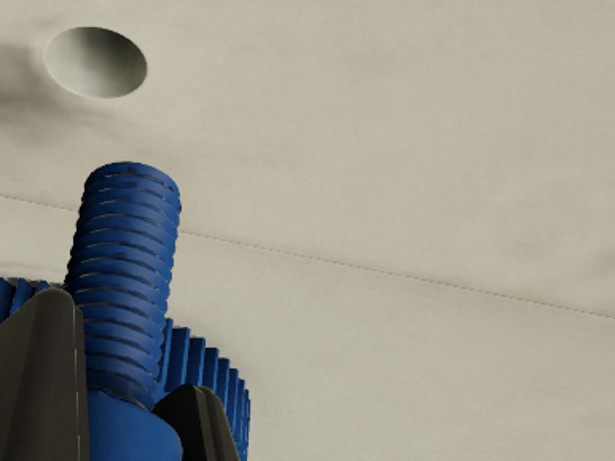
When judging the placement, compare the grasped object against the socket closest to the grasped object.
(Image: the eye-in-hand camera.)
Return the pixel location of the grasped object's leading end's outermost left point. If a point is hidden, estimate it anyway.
(84, 181)
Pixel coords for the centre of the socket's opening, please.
(95, 65)
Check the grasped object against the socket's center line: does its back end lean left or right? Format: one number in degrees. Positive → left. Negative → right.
0
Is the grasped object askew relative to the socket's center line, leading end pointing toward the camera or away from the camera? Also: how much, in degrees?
Toward, 2°
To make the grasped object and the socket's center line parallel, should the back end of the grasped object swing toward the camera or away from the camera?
Toward
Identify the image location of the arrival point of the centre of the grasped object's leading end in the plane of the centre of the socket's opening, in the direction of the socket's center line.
(149, 95)
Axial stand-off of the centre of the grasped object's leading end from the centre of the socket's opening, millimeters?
11 mm
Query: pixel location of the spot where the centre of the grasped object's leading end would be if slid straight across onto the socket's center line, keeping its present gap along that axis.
(74, 160)
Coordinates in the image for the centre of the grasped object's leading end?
(133, 191)
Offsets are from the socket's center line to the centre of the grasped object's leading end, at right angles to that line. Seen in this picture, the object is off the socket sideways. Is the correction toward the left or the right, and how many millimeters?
Toward the left, 5 mm
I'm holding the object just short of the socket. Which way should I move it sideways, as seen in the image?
Left.
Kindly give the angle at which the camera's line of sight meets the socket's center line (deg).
47°
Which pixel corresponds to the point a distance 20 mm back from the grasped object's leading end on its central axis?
(93, 422)
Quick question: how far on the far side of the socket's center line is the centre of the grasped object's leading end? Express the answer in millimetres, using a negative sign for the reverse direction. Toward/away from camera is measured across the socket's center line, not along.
3
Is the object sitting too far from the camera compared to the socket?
Yes
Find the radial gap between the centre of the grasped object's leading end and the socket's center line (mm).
6 mm
